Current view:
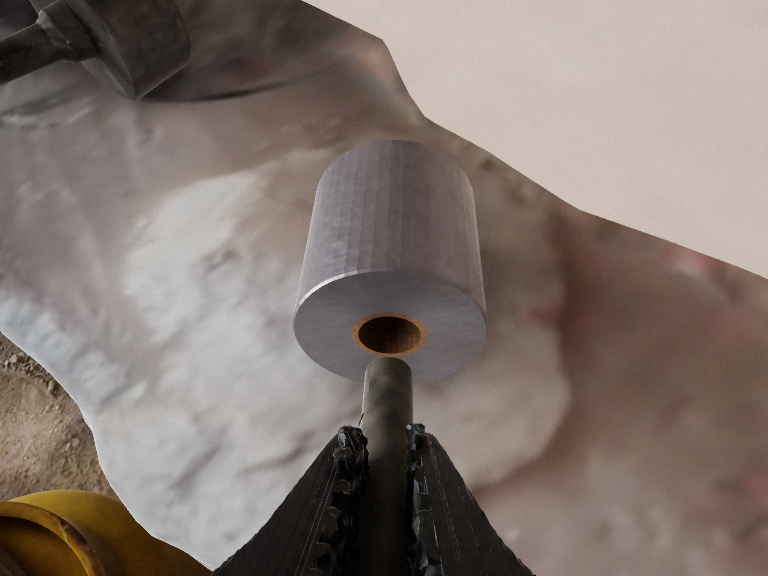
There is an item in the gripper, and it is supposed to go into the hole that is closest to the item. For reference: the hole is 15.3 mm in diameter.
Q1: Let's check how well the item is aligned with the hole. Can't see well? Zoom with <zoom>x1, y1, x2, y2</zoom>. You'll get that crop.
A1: <zoom>270, 210, 610, 550</zoom>
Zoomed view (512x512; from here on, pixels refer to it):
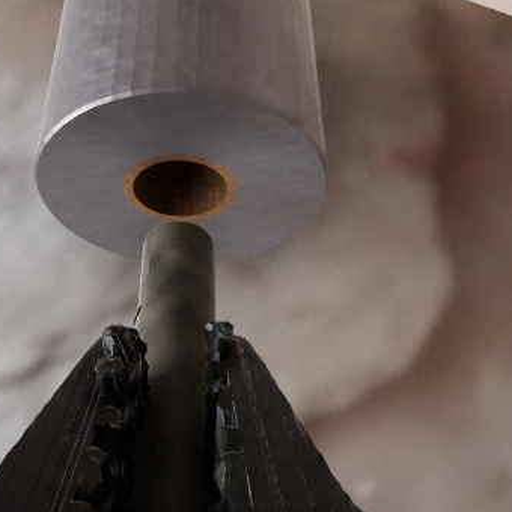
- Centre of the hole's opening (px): (180, 189)
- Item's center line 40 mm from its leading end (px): (170, 491)
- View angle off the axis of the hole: 54 deg
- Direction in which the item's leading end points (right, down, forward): [0.03, -0.57, 0.82]
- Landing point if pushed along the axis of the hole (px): (181, 188)
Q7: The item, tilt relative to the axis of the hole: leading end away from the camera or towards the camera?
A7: Away
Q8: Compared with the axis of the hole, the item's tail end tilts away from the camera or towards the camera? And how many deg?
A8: Towards, 14 deg
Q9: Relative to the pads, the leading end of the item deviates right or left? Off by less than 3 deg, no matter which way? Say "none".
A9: none
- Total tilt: 14 deg
